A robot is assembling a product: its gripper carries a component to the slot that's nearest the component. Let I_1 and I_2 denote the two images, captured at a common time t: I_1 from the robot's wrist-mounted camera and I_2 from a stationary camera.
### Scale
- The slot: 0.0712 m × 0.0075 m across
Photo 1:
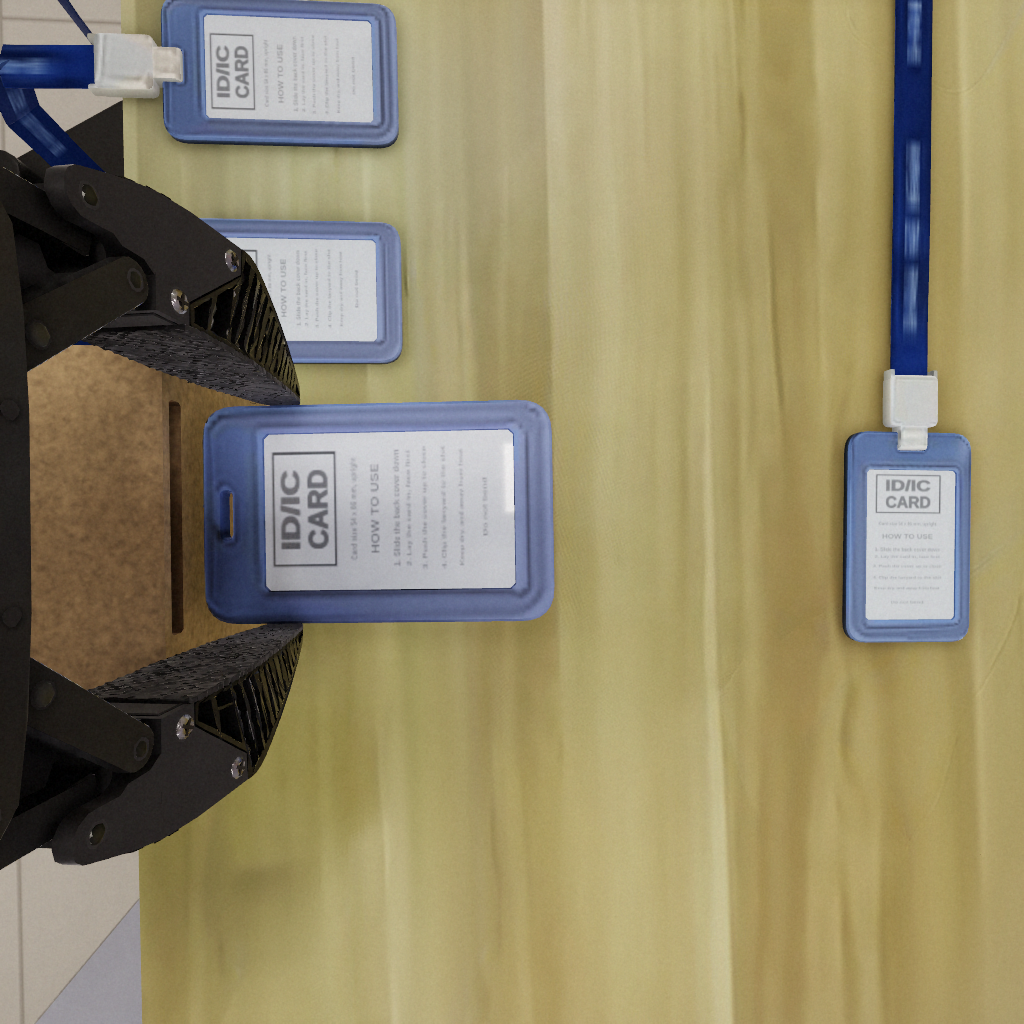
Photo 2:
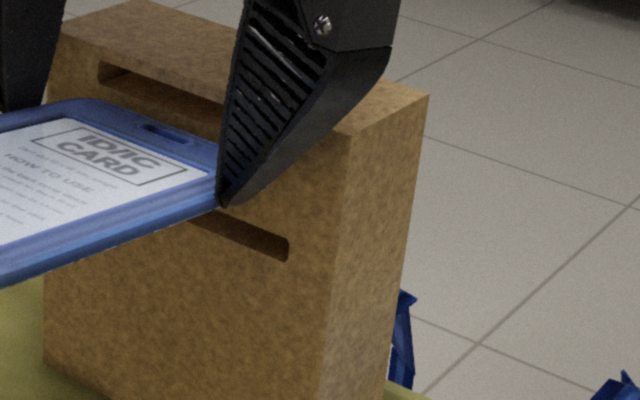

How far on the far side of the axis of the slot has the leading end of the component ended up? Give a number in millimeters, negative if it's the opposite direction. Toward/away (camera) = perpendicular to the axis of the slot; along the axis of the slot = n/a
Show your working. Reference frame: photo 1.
Photo 1: leading end at [206, 515], slot at [176, 517]
Photo 2: leading end at [181, 137], slot at [194, 107]
Let g be the gap along the axis, d the offset away from photo 1's camera, and s the offset downward in photo 1
s ≈ -0.5 mm
In photo 1 it looks 8.3 mm out along the axis: 0.91 g + 0.42 d = 8.3
In photo 2 it looks 6.3 mm across the axis (down is positive): 0.81 d - 0.58 s = 6.3
Solving: g = 5.7 mm, d = 7.4 mm
Final answer: 7.4
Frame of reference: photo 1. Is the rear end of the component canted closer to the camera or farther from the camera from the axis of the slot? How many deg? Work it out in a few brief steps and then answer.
Leading end at [206, 515]
50 mm back along its center line: [361, 513]
If it were straight, that would be at [365, 513]
The difference has a component of 3.0 px closer to the camera
At about 0.52 px/mm, that's 3.0 / 0.52 = 5.8 mm
Its rear end leans asin(5.8 / 50) = 7° that way, so its leading end points farther from the camera
Final answer: Closer, 7°
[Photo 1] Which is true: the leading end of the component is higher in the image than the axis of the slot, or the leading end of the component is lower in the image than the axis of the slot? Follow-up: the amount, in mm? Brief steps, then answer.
Leading end at [206, 515], slot at [176, 517]
Gap along the axis ≈ 5.7 mm
Pushed straight in, it lands at [187, 515]
Its miss has a component of 1.5 px up in the image
Scale that way ≈ 3.2 px/mm
Offset = 1.5 / 3.2 = 0.5 mm
Final answer: Higher, 0.5 mm
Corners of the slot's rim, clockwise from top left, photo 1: [168, 398], [180, 403], [183, 631], [172, 636]
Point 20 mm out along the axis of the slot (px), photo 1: [243, 516]
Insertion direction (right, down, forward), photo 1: [-1.00, 0.01, -0.08]
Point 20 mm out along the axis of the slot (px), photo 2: [148, 127]
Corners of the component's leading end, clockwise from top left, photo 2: [99, 97], [271, 163], [268, 181], [97, 113]
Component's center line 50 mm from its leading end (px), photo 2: [56, 174]
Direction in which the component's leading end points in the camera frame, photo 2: [0.52, -0.22, 0.82]
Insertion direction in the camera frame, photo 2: [0.54, -0.32, 0.77]
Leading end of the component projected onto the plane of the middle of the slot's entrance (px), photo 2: [194, 131]
